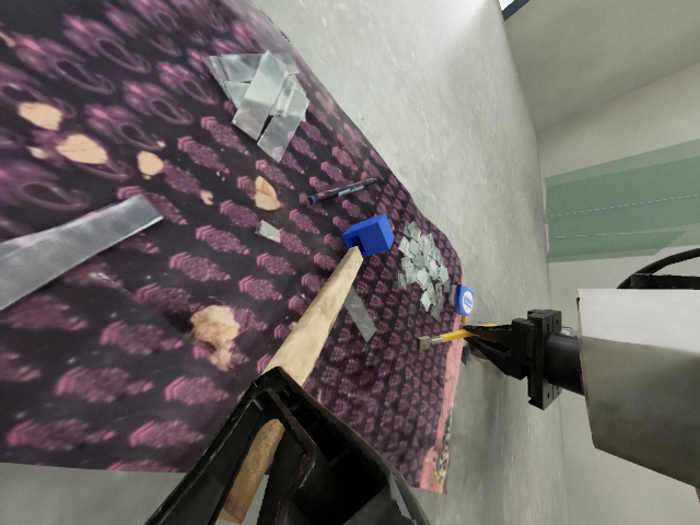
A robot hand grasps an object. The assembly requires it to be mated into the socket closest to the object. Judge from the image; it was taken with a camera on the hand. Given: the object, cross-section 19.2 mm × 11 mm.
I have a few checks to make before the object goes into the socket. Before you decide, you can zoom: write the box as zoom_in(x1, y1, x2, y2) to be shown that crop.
zoom_in(310, 200, 420, 310)
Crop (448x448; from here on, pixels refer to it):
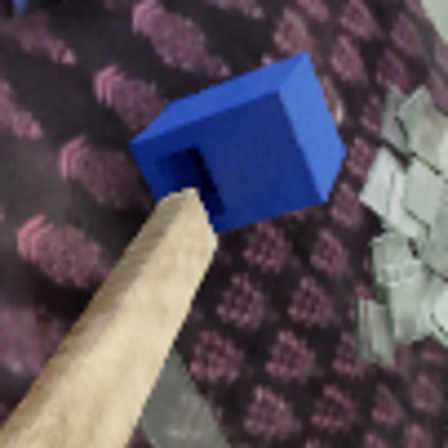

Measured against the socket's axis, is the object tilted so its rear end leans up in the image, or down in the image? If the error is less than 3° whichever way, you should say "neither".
Up

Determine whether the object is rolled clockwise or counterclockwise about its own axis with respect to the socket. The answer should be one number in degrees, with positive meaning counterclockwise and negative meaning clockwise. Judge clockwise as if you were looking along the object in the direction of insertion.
-2

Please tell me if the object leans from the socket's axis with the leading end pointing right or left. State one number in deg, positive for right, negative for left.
-6

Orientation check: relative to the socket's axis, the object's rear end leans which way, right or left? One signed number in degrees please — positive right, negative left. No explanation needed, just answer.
6

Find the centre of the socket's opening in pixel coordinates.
[190, 186]

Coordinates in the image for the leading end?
[190, 221]

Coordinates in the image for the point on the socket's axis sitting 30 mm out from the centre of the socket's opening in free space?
[159, 226]

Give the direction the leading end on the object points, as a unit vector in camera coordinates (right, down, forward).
[0.23, -0.39, 0.89]

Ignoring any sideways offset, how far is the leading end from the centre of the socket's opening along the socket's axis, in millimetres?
Can't tell exactly at this size: about 0 to 25 mm. A closer look would settle it.

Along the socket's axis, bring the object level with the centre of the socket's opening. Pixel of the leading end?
[207, 196]

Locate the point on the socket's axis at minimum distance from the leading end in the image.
[172, 210]
